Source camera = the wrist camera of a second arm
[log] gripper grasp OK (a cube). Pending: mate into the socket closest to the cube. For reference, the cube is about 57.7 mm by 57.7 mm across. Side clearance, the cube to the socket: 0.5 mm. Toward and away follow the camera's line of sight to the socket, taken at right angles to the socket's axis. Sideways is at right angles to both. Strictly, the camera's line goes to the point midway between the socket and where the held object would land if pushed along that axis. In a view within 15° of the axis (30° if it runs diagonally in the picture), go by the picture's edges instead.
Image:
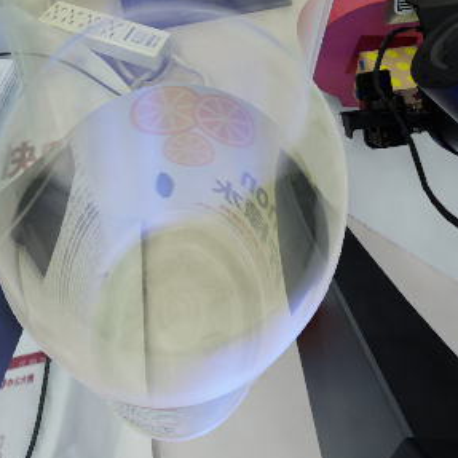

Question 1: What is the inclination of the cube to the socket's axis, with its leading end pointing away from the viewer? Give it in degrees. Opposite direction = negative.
6
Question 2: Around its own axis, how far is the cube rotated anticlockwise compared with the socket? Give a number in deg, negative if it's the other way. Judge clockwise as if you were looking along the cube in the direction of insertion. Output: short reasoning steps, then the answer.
Across its leading end, its midline runs from (355, 74) to (409, 67)
Matched to the socket, that would run from (355, 71) to (408, 69)
So it's rolled about 7° anticlockwise
Final answer: 7
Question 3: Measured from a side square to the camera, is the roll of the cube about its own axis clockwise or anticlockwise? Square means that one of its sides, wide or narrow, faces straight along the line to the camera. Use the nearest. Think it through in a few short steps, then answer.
Across its leading end, its midline runs from (355, 74) to (409, 67)
Square to the camera, that would run from (358, 85) to (407, 54)
So it's rolled about 36° clockwise
Final answer: clockwise
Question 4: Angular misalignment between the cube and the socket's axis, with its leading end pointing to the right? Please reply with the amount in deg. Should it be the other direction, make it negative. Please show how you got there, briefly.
Leading end at (382, 70)
30 mm back along its center line: (397, 90)
If it were straight, that would be at (393, 93)
The difference has a component of 5.8 px to the right
At about 1.1 px/mm, that's 5.8 / 1.1 = 5.3 mm
Its tail end leans asin(5.3 / 30) = 10° that way, so its leading end points to the left
Final answer: -10
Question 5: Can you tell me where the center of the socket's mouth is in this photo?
(379, 56)
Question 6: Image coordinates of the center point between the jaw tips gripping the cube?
(391, 87)
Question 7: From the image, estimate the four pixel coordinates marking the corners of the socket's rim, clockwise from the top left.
(360, 35), (419, 36), (397, 75), (344, 73)
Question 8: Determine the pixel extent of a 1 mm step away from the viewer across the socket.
0.6
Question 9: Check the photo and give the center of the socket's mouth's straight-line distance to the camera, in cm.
43.4 cm
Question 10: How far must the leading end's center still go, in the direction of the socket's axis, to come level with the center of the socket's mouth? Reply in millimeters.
10.0 mm
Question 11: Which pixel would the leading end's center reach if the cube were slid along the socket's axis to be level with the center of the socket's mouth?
(378, 63)
